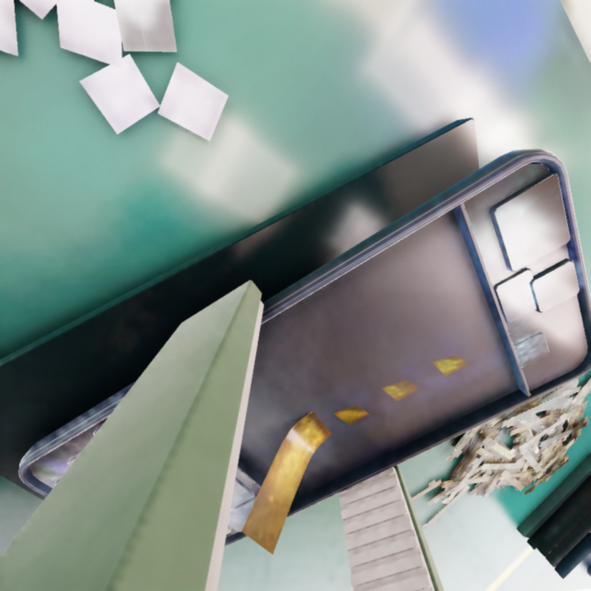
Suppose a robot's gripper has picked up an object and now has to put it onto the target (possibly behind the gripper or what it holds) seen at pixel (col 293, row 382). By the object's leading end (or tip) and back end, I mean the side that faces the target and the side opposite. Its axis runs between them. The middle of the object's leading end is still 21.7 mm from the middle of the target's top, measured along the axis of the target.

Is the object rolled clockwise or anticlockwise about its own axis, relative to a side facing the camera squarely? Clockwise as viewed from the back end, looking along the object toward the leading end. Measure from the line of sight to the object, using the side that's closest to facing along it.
anticlockwise

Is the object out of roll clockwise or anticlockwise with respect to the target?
anticlockwise

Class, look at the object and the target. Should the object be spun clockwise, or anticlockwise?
clockwise

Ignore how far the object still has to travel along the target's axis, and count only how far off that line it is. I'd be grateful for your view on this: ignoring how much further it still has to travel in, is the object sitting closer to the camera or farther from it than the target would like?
closer

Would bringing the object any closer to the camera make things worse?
Yes

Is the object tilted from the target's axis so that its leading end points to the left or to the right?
right
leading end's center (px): (307, 401)
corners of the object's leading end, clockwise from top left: (18, 452), (536, 131), (584, 353), (180, 550)
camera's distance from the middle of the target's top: 12.5 cm
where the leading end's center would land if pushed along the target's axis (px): (288, 363)
